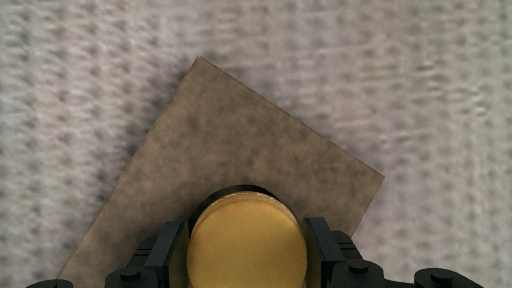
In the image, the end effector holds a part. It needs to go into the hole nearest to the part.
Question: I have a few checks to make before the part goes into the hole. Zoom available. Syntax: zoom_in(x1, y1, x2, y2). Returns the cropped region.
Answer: zoom_in(170, 78, 380, 288)
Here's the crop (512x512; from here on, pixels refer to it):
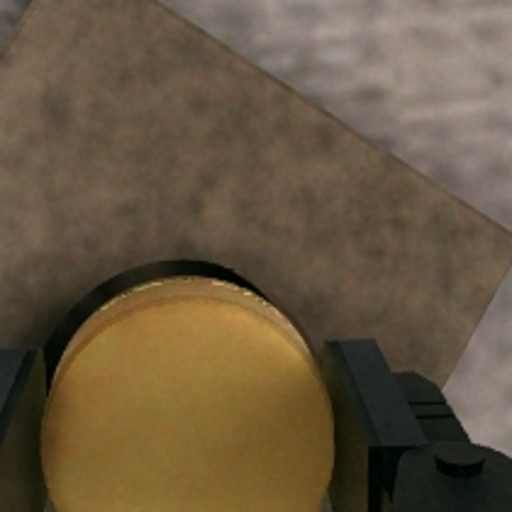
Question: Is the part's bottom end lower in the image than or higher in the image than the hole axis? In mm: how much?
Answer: 1 mm higher
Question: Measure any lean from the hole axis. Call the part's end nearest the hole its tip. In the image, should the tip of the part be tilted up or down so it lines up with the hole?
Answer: down
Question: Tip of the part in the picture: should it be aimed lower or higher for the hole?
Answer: lower
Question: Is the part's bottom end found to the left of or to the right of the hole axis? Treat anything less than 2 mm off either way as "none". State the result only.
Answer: none
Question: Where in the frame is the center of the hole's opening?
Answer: (180, 411)
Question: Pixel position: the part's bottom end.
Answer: (186, 411)
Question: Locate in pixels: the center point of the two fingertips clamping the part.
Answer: (185, 425)
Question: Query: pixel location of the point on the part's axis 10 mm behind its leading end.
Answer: (187, 430)
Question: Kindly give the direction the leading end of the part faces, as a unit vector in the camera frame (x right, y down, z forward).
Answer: [-0.04, -0.03, 1.00]
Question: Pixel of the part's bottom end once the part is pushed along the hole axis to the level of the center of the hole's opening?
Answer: (181, 406)
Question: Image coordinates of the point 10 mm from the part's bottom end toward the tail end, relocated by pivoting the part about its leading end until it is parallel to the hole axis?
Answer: (200, 425)
